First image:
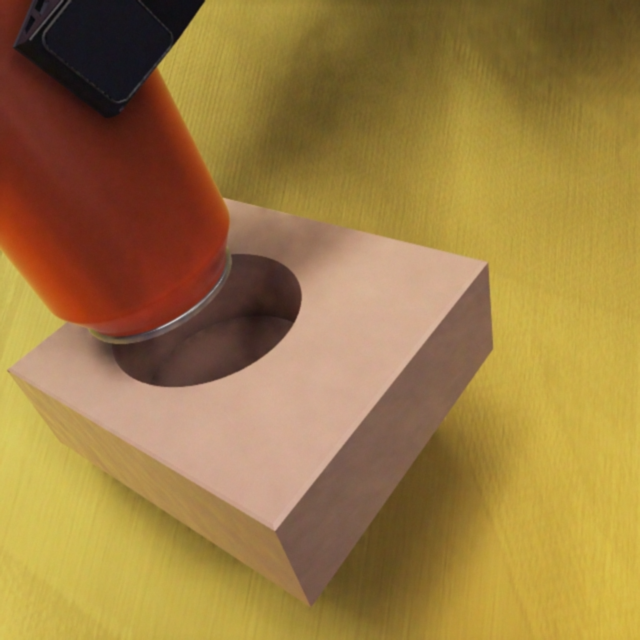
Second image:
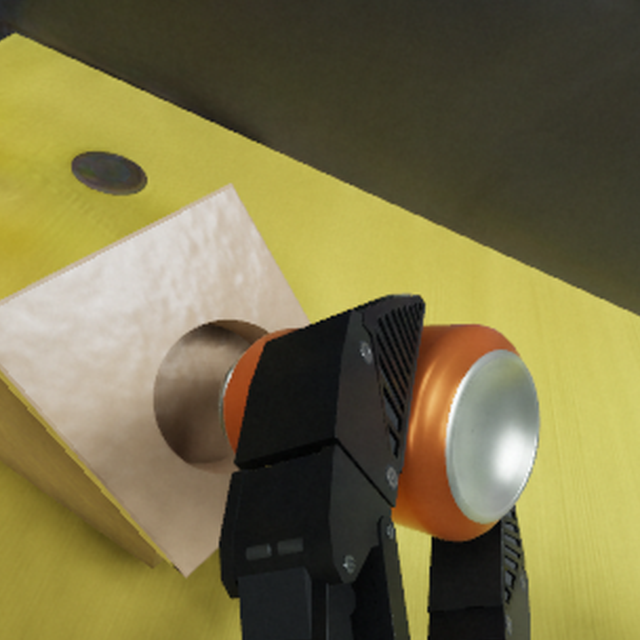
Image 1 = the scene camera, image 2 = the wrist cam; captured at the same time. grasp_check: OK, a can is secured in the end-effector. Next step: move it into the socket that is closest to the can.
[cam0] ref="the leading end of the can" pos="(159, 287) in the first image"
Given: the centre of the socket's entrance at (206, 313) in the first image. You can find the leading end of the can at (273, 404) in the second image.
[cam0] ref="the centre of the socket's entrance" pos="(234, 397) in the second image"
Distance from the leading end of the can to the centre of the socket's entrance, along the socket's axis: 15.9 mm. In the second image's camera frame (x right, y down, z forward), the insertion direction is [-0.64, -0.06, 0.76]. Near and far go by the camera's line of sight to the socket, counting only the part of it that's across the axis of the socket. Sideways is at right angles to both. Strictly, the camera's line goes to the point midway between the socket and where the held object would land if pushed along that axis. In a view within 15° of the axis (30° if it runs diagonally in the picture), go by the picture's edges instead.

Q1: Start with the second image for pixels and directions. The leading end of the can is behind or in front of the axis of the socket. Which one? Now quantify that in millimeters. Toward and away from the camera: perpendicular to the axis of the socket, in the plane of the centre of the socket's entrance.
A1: behind, 11.5 mm

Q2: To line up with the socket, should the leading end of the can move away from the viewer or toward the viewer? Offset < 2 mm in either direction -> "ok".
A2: toward
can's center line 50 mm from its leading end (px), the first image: (80, 162)
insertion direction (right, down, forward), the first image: [0.21, 0.73, 0.65]

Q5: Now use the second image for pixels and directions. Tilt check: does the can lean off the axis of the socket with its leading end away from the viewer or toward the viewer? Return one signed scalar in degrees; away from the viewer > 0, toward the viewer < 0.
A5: -6.6
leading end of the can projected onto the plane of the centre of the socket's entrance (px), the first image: (175, 321)
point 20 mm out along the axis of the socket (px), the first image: (187, 270)
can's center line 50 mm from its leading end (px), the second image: (349, 415)
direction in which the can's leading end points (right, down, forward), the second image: [-0.72, -0.08, 0.68]
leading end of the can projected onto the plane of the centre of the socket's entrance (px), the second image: (256, 401)
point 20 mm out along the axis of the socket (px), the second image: (254, 400)

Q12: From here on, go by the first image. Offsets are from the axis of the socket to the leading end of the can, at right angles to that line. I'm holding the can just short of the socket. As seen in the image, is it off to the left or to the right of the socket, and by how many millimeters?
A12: To the left, 11.0 mm

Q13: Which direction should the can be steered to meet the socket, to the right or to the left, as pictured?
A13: It should be steered to the right.
